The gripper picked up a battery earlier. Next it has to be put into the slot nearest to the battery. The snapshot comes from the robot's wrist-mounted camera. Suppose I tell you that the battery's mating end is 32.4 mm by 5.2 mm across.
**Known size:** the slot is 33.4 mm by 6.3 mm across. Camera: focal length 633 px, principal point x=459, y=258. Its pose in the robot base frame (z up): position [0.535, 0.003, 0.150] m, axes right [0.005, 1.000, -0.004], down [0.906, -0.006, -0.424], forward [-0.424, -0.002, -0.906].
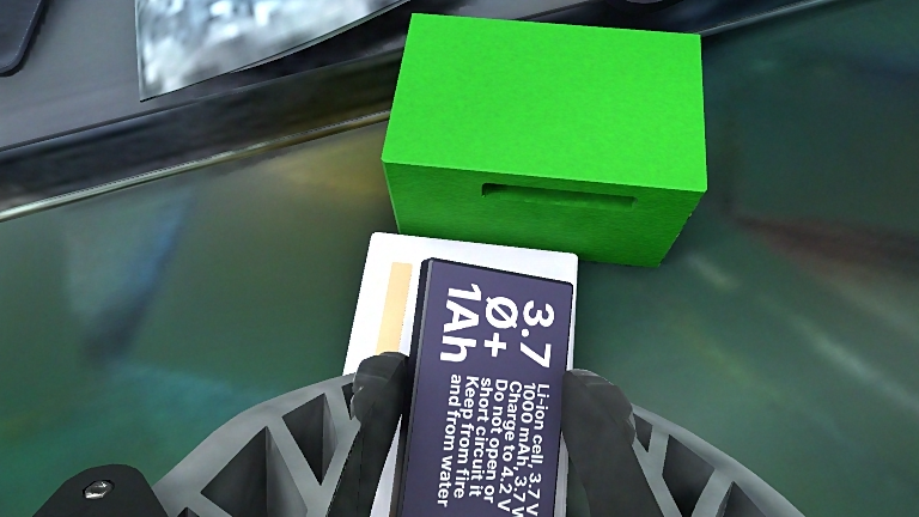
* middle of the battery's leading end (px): x=500, y=270
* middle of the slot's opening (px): x=558, y=197
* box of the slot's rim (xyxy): [481, 182, 639, 212]
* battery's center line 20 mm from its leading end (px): x=489, y=371
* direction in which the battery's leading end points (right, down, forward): [0.11, -0.98, 0.16]
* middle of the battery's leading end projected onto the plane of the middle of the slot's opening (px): x=509, y=183
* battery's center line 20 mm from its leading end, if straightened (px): x=489, y=368
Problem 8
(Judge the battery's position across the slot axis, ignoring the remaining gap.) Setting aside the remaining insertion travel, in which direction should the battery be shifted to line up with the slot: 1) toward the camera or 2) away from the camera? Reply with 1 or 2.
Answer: 2
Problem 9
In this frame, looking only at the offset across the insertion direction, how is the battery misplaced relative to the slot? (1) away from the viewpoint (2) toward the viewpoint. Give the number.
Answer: 2
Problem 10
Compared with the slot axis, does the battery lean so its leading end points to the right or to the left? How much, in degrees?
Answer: 1° right
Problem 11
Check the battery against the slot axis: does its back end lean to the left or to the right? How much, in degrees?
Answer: 1° left
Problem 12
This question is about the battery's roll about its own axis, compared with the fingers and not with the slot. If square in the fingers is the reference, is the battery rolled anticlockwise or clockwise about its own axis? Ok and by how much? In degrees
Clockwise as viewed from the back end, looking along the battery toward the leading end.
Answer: 23° clockwise
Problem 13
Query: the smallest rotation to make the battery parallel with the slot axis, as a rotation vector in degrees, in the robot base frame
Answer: [-2, -15, 0]
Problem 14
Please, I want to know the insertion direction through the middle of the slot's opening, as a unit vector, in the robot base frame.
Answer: [-0.99, 0.13, 0.00]
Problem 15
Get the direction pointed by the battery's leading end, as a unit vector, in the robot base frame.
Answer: [-0.96, 0.12, 0.27]
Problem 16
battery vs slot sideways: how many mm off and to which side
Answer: 10.5 mm, left
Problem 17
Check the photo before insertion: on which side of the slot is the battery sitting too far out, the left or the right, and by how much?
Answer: The left, 10.5 mm
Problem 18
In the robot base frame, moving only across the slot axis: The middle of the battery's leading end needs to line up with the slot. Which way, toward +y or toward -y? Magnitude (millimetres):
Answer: 10.7 mm +y
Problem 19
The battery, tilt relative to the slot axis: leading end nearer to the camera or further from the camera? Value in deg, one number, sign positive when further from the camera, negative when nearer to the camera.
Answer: -15
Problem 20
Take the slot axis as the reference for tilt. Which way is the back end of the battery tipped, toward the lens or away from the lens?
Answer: Away from the lens
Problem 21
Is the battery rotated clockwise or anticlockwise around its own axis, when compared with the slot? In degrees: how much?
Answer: 26° clockwise
